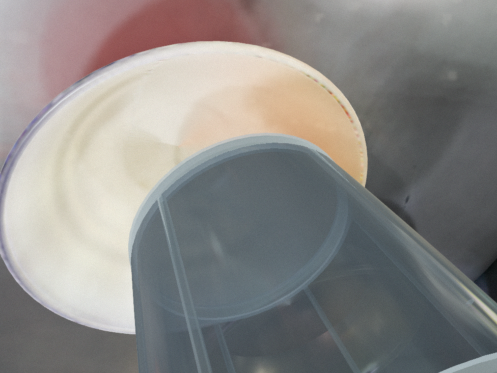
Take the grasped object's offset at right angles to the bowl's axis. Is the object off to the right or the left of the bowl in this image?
The right
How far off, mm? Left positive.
-19 mm
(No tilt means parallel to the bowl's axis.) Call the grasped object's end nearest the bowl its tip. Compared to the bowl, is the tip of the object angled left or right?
Left.
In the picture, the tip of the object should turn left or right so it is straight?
right
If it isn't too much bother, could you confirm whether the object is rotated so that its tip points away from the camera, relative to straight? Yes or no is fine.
Yes
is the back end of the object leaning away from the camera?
no
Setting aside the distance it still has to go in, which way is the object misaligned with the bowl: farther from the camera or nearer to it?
Farther
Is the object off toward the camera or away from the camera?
away from the camera
